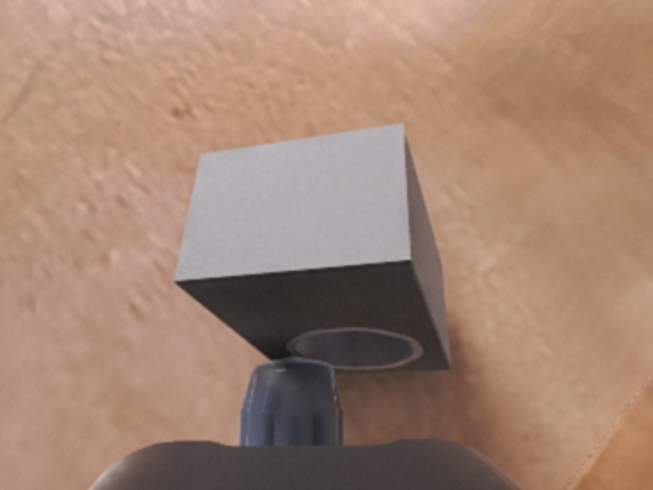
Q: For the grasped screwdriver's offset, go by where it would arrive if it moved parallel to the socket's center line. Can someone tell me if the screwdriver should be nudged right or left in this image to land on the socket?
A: It should be nudged right.

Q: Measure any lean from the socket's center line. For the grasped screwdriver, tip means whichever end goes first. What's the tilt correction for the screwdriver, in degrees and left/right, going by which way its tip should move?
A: 2.5° right

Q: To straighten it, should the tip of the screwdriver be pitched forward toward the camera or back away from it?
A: The tip should be pitched back away from the camera.

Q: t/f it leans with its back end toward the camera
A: false

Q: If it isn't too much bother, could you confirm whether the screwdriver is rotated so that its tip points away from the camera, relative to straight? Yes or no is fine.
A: No
